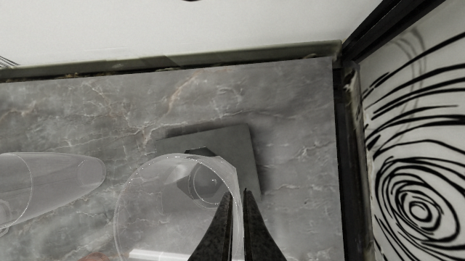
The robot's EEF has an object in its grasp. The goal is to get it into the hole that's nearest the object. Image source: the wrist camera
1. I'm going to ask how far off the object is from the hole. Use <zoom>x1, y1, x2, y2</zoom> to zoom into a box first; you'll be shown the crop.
<zoom>130, 110, 260, 240</zoom>
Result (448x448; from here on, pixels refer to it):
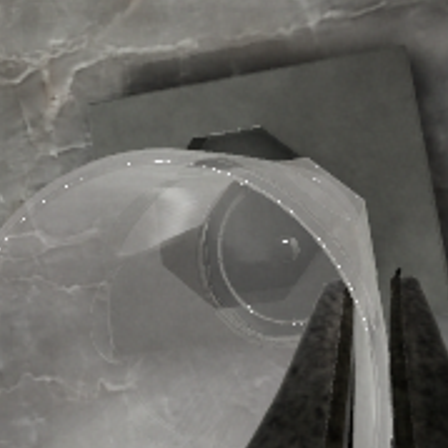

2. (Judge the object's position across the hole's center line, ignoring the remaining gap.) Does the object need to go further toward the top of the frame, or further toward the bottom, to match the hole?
Further toward the top

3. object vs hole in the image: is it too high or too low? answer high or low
low

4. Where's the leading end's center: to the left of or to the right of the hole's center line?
right

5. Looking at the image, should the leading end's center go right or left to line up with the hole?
left

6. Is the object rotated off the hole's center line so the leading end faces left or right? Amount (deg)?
right, 0.3°
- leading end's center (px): (287, 247)
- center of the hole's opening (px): (237, 216)
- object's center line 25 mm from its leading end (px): (266, 269)
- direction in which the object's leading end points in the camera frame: [0.12, 0.10, 0.99]
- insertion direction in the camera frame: [0.12, 0.10, 0.99]
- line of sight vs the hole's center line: 23.0°
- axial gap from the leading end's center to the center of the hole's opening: 1.4 mm
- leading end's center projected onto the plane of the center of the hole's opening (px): (288, 246)
